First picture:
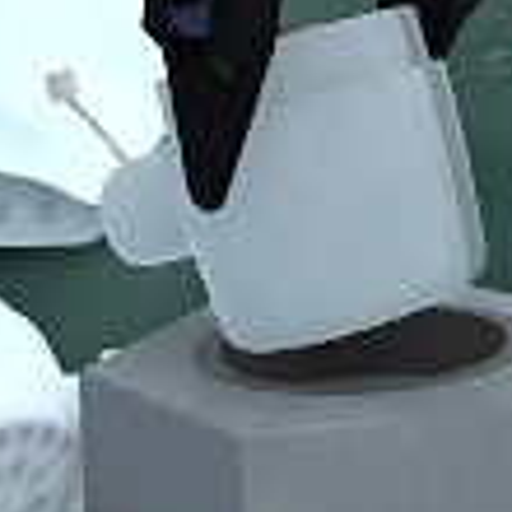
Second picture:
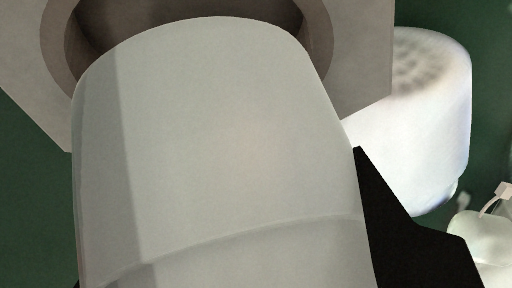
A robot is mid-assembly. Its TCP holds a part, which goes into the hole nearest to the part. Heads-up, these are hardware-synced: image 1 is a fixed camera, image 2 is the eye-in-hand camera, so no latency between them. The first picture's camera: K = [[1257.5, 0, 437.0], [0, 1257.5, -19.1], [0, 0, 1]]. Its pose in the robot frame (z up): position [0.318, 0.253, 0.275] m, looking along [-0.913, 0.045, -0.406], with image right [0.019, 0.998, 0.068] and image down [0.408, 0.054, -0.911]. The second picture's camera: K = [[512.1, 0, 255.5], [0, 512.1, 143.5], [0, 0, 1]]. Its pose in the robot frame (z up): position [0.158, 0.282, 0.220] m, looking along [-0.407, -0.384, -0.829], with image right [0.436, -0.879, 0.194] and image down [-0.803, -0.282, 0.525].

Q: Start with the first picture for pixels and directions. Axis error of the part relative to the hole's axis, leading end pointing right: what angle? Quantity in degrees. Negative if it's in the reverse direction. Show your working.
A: Leading end at [362, 309]
50 mm back along its center line: [292, 70]
If it were straight, that would be at [353, 60]
The difference has a component of 61.7 px left
At about 4.97 px/mm, that's 61.7 / 4.97 = 12.4 mm
Its tail end leans asin(12.4 / 50) = 14° that way, so its leading end points right
Answer: 14

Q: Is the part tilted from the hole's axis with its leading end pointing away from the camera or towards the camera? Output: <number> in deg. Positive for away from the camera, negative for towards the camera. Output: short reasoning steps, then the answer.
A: If it were straight, the part would be seen about 76° from end-on
It's seen about 81° from end-on
Its tail end leans 81 - 76 = 5° away from the camera, so its leading end points towards the camera
Answer: -5
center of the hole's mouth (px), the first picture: [364, 341]
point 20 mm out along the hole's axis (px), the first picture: [360, 241]
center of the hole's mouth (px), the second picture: [192, 62]
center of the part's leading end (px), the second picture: [192, 82]
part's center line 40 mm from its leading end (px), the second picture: [233, 250]
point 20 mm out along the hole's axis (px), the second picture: [192, 131]
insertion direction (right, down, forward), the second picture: [-0.07, -0.84, 0.54]
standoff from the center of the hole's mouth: 6.4 mm
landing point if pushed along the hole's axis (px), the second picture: [192, 62]
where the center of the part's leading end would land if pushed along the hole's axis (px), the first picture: [363, 341]
